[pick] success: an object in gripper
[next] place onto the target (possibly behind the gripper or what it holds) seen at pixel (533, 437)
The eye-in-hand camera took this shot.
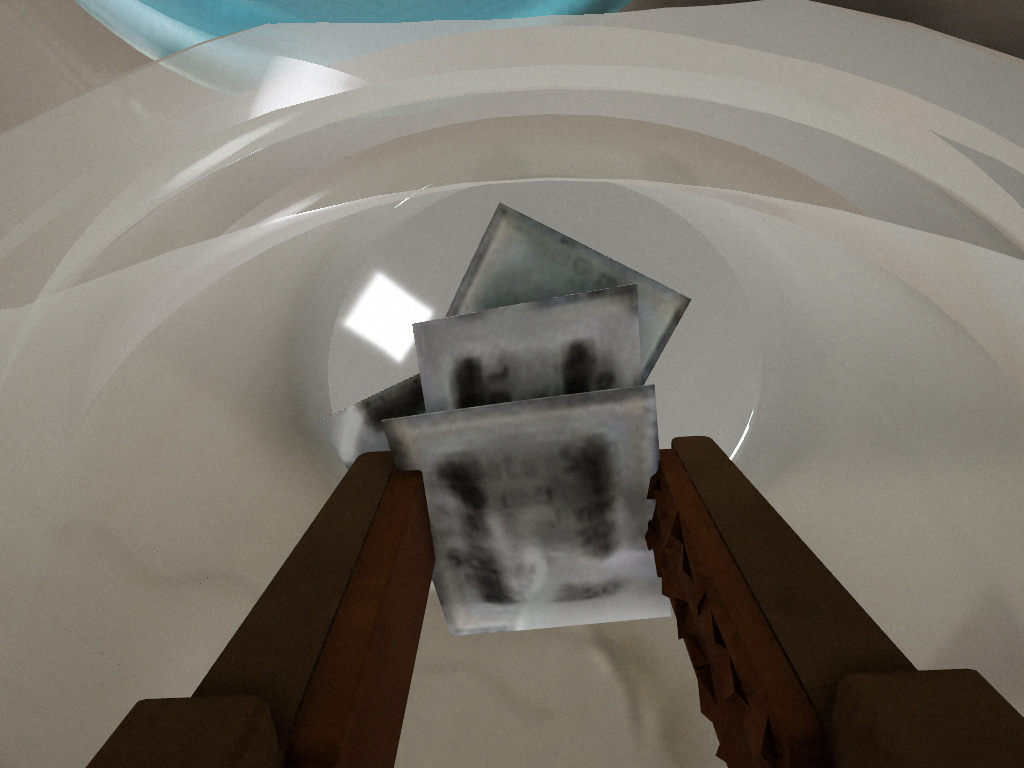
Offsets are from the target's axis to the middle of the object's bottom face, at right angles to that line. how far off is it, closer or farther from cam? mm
farther, 7 mm

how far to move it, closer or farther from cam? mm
closer, 7 mm

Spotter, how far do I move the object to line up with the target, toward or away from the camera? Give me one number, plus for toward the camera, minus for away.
+7 mm

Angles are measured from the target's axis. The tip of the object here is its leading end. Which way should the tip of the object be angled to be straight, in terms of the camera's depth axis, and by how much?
Away from the camera, 7.9°

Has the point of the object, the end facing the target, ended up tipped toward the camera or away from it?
Toward the camera
